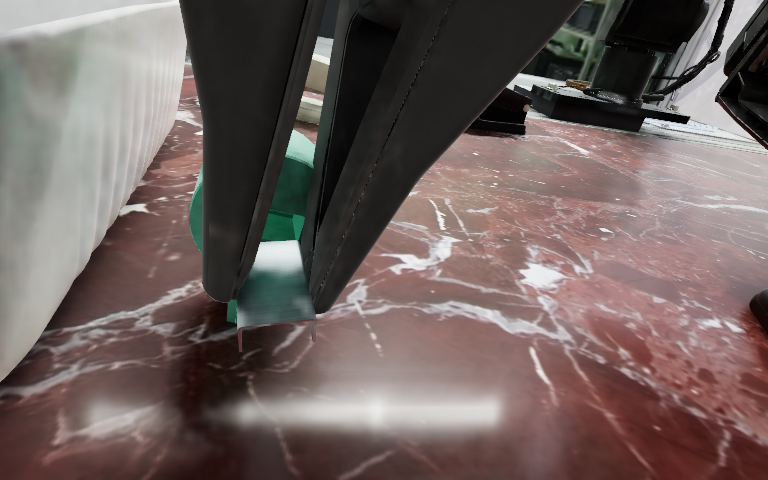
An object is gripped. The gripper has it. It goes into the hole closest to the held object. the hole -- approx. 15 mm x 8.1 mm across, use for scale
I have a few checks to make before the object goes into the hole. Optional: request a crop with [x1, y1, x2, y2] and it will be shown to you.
[160, 180, 360, 380]
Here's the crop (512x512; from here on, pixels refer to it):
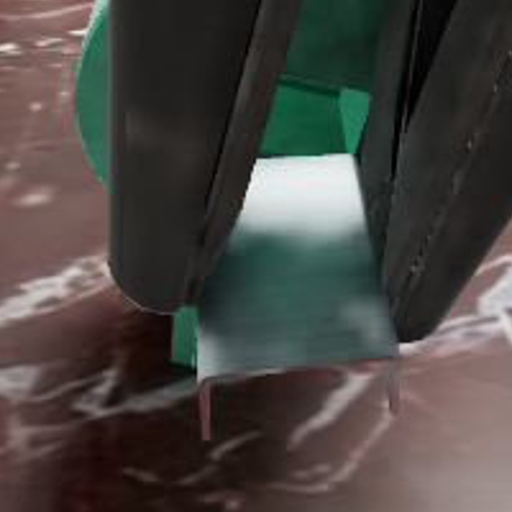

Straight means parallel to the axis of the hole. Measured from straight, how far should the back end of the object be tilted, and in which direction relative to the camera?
5°, toward the camera

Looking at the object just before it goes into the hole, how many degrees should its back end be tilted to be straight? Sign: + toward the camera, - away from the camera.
+5°

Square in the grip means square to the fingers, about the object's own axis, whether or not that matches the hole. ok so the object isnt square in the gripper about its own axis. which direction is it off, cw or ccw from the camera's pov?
ccw

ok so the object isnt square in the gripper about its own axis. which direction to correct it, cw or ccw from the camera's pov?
cw

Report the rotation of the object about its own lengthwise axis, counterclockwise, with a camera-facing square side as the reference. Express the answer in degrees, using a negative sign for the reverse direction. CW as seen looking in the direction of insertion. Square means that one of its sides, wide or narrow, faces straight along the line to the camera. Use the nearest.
-4

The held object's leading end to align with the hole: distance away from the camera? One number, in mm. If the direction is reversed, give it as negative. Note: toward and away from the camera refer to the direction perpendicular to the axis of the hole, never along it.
-1.6

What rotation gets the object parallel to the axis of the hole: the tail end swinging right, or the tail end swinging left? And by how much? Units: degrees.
2° left

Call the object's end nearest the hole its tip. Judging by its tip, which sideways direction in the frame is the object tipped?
Left

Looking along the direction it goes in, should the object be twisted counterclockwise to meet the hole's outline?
No.

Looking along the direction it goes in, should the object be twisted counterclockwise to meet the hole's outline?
No.

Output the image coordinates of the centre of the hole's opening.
(281, 114)

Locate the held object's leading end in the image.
(278, 187)

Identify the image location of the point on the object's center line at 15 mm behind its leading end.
(293, 312)

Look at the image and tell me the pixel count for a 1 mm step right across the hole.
11.4

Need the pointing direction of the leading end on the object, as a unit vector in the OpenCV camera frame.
[-0.29, -0.58, 0.76]

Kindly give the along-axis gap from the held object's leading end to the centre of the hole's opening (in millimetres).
9.8

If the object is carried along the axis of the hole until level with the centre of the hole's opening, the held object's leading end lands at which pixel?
(275, 129)
